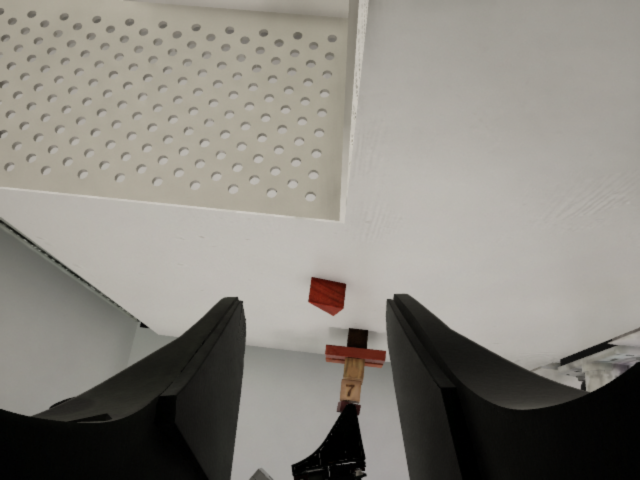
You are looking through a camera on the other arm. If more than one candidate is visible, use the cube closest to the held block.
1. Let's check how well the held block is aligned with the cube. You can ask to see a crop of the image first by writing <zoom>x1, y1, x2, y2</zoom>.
<zoom>290, 340, 390, 440</zoom>
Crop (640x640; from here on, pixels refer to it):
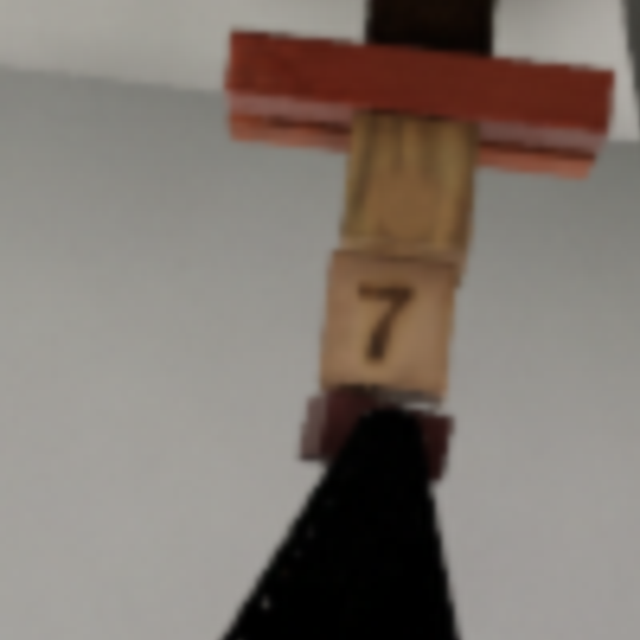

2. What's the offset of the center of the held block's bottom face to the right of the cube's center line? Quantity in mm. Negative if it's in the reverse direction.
0.0

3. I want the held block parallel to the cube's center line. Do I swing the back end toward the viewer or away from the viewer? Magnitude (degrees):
0 degrees

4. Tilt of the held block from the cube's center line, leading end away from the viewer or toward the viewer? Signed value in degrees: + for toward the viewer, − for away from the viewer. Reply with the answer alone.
0

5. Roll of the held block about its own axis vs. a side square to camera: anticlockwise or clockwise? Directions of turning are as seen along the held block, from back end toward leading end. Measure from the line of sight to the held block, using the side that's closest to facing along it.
Clockwise

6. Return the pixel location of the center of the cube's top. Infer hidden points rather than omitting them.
(381, 394)

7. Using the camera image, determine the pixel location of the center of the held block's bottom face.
(380, 405)

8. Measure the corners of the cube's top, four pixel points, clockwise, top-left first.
(317, 380), (447, 396), (443, 408), (318, 393)

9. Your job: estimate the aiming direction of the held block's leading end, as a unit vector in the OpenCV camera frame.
[0.20, -0.91, 0.36]

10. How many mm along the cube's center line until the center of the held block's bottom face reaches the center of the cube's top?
2.4 mm

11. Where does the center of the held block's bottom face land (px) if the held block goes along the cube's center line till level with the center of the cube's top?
(381, 395)
